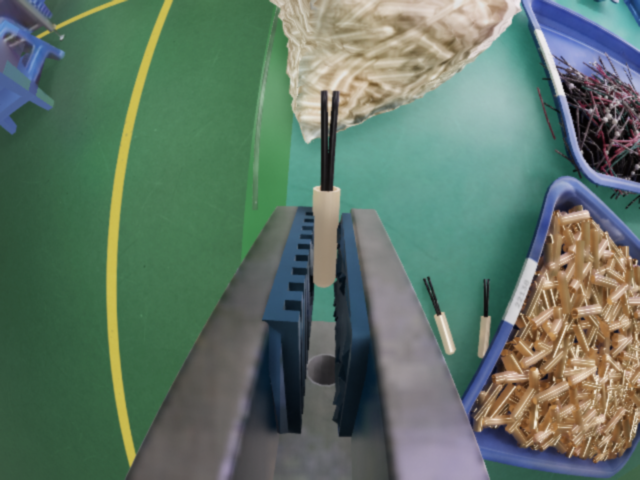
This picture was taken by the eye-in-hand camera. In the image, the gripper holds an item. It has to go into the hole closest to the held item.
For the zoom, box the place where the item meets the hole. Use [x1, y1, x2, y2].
[170, 140, 450, 420]
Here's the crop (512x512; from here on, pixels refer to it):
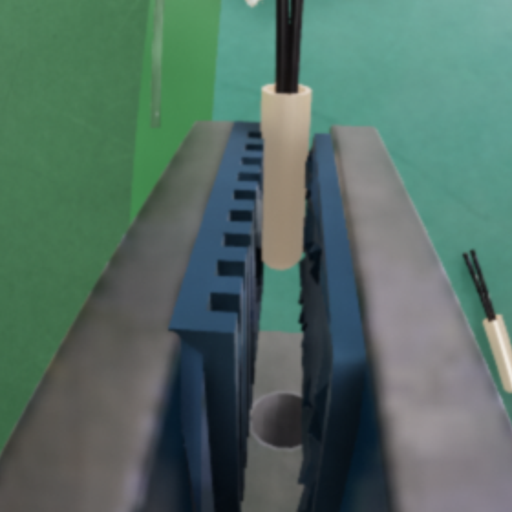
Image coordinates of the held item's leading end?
(280, 262)
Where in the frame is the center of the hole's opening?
(284, 419)
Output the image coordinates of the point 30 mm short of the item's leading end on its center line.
(288, 29)
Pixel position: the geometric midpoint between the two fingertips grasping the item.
(282, 210)
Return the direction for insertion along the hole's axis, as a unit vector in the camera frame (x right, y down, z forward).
[-0.04, 0.87, 0.49]
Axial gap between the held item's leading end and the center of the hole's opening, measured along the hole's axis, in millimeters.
31 mm
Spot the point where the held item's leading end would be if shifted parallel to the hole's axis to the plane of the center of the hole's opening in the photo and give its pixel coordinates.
(271, 408)
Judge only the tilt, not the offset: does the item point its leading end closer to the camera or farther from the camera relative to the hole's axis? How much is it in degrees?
Closer, 6°
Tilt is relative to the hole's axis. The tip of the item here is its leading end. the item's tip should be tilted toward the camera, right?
no
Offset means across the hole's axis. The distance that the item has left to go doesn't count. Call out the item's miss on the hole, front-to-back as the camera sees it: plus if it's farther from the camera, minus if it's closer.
+2 mm
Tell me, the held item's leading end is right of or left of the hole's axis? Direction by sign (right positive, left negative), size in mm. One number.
-2
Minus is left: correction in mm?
2 mm
